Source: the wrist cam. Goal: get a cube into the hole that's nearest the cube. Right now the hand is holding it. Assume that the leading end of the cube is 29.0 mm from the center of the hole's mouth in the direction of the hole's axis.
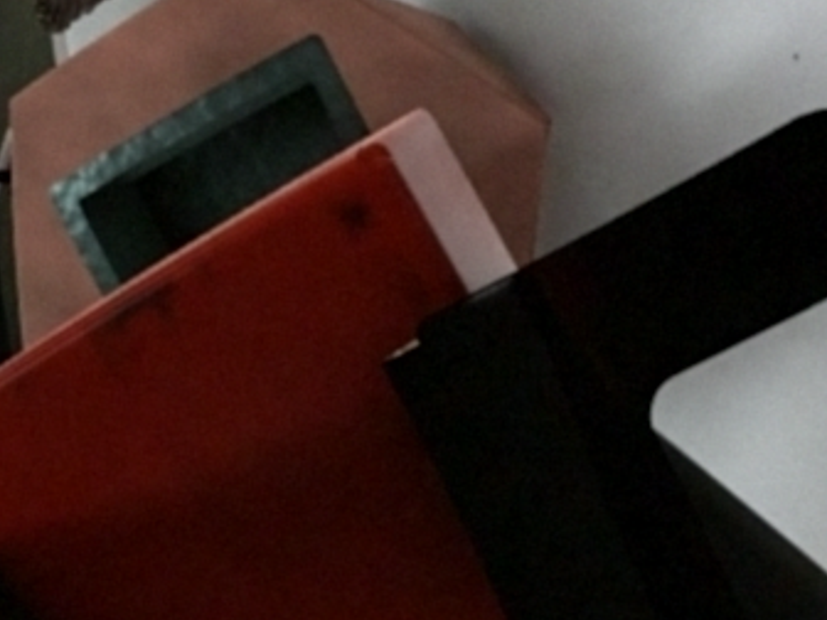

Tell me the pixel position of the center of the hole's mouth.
[248, 264]

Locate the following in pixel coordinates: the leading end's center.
[358, 358]

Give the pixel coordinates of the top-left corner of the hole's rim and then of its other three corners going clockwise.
[75, 200], [305, 68], [439, 333], [203, 430]

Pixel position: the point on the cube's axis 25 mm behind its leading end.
[323, 443]

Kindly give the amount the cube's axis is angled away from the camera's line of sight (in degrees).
23

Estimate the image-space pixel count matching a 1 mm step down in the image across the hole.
5.4

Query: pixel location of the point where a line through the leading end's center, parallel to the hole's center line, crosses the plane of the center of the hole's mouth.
[381, 297]

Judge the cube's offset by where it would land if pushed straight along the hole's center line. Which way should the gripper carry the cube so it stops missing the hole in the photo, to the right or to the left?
It should carry it to the left.

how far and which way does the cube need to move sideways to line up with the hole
23.9 mm left

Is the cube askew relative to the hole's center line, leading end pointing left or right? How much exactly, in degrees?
0°

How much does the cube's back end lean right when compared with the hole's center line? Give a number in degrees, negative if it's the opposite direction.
0

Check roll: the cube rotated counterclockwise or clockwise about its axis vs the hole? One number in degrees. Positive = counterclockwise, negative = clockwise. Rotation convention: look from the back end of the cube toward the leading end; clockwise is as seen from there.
+4

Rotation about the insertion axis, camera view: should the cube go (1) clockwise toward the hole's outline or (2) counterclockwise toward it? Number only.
1

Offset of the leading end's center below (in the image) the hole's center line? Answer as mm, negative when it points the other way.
+5.0
